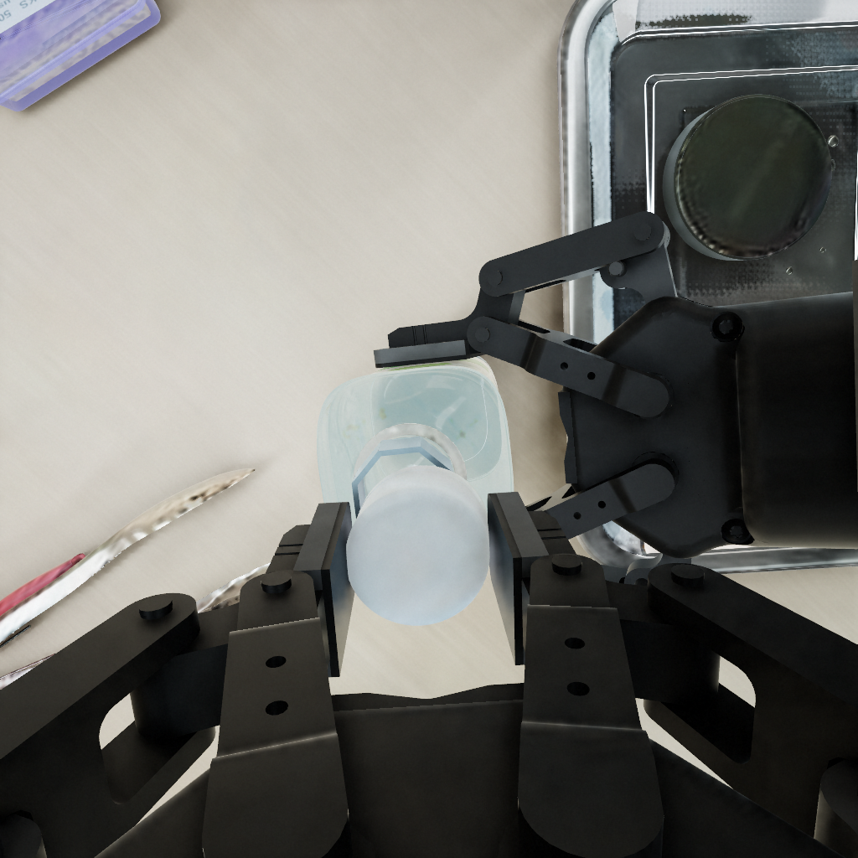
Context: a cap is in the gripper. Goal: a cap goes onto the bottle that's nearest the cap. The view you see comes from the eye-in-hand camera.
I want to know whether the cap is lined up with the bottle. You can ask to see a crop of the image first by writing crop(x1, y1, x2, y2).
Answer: crop(320, 350, 570, 600)
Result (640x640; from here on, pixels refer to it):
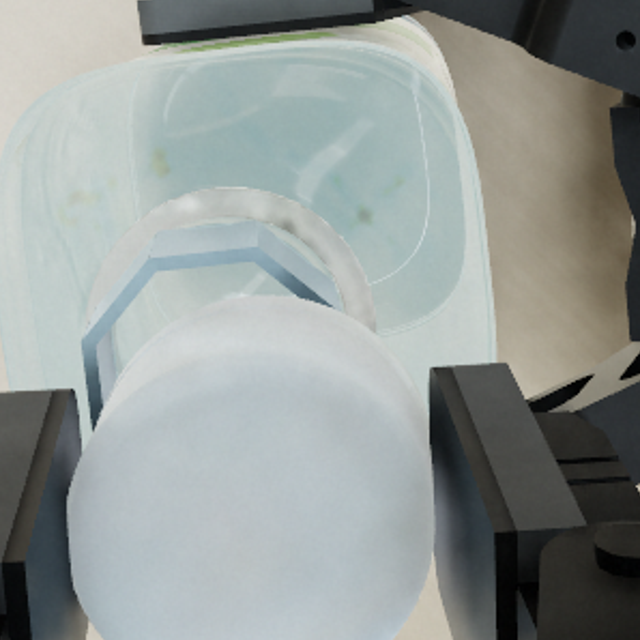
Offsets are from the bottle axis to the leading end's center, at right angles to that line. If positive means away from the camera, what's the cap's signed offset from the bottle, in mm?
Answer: +6.1 mm
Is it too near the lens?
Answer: No
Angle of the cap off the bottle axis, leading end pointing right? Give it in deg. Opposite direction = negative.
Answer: -1
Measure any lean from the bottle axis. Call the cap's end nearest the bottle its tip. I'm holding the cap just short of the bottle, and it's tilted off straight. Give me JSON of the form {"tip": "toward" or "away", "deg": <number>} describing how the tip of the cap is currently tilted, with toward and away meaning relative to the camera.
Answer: {"tip": "toward", "deg": 2}
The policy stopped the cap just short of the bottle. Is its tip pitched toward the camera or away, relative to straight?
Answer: Its tip is pitched toward the camera.
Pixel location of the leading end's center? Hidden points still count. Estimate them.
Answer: (264, 457)
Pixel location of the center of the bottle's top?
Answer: (218, 380)
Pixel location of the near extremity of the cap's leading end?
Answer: (266, 293)
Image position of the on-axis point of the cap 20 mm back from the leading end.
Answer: (269, 536)
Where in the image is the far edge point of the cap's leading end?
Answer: (262, 616)
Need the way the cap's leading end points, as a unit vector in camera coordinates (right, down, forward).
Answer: [-0.03, -0.18, 0.98]
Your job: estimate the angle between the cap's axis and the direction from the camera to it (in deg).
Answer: 19°
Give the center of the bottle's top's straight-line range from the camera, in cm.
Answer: 17.0 cm
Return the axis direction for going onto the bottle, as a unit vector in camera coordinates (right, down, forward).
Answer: [-0.02, -0.14, 0.99]
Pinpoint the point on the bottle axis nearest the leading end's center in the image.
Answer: (217, 394)
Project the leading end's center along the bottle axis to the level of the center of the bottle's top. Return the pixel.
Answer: (264, 441)
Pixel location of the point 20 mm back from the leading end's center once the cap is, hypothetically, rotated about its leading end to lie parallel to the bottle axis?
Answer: (267, 527)
